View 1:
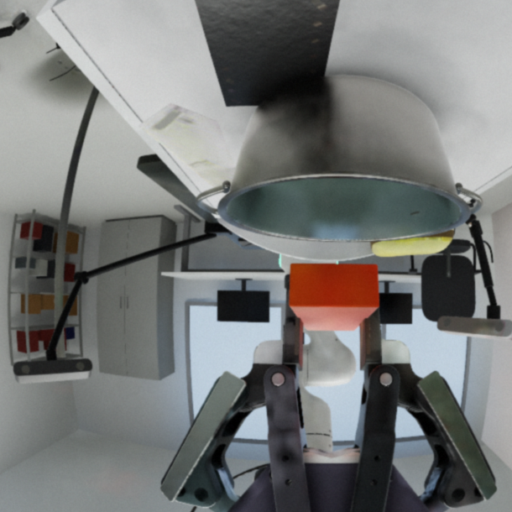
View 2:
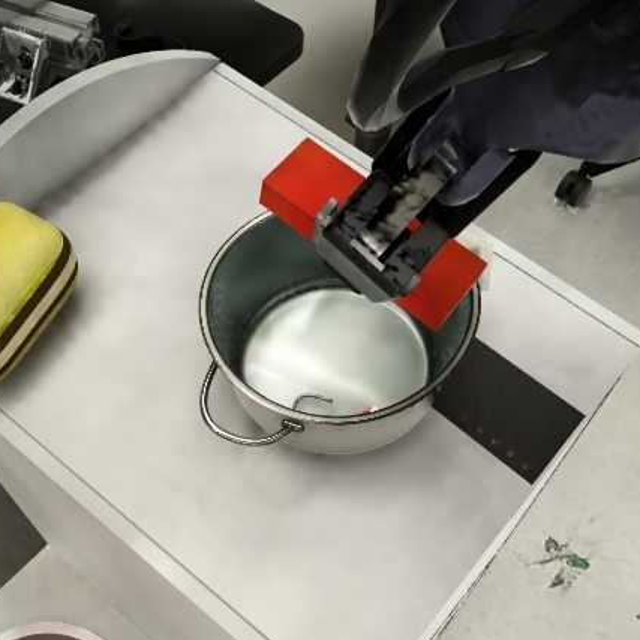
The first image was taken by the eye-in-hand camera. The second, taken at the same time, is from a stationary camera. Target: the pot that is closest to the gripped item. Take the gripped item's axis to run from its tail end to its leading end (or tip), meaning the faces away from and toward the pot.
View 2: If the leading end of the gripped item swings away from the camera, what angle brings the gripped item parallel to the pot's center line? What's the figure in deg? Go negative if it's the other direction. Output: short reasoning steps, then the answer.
Leading end at (366, 243)
10 mm back along its center line: (372, 228)
If it were straight, that would be at (368, 225)
The difference has a component of 2.0 px closer to the camera
At about 2.01 px/mm, that's 2.0 / 2.01 = 1.0 mm
Its tail end leans asin(1.0 / 10) = 6° that way, so its leading end points farther from the camera
Answer: -6
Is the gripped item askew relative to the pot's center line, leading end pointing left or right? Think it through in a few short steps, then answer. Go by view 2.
Leading end at (366, 243)
10 mm back along its center line: (372, 228)
If it were straight, that would be at (368, 225)
The difference has a component of 4.3 px right
At about 2.62 px/mm, that's 4.3 / 2.62 = 1.6 mm
Its tail end leans asin(1.6 / 10) = 9° that way, so its leading end points left
Answer: Left
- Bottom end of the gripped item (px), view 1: (331, 291)
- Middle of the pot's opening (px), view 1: (343, 219)
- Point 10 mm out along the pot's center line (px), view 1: (343, 239)
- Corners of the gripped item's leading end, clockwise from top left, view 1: (290, 262), (378, 263), (354, 307), (306, 306)
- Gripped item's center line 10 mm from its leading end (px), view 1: (331, 312)
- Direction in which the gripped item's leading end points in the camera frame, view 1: [0.02, -0.98, 0.20]
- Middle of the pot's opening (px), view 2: (339, 299)
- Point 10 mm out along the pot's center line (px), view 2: (341, 285)
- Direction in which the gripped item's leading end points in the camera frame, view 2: [-0.12, 0.35, 0.93]
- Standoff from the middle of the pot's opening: 36.4 mm
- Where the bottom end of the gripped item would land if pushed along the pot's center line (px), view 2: (360, 298)
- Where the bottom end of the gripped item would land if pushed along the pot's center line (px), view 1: (332, 215)
